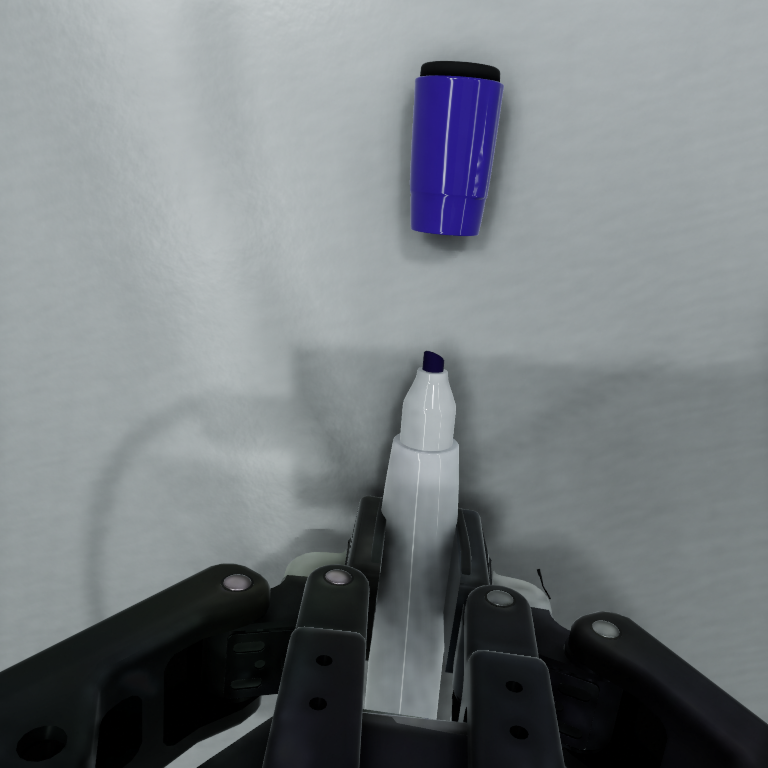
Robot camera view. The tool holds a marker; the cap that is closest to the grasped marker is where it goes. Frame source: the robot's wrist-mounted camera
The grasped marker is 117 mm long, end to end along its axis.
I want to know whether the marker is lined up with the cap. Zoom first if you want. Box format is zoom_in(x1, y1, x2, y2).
zoom_in(260, 160, 640, 540)
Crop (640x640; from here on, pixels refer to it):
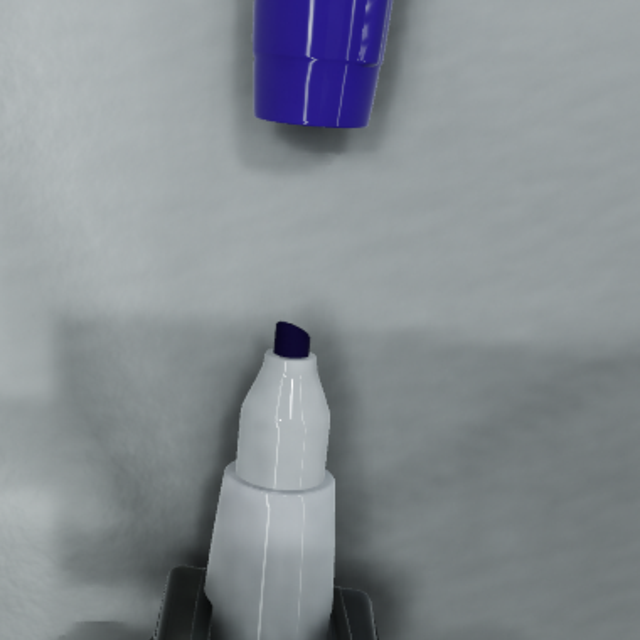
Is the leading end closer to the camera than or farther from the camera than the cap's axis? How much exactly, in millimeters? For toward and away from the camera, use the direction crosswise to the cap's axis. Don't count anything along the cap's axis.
Hard to tell from this view: somewhere between 8.0 mm closer and 3.0 mm farther. A closer look or another angle would help.
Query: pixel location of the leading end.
(290, 320)
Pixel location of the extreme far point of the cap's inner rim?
(311, 117)
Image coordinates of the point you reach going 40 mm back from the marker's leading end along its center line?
(264, 598)
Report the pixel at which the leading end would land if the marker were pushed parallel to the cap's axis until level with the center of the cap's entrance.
(309, 122)
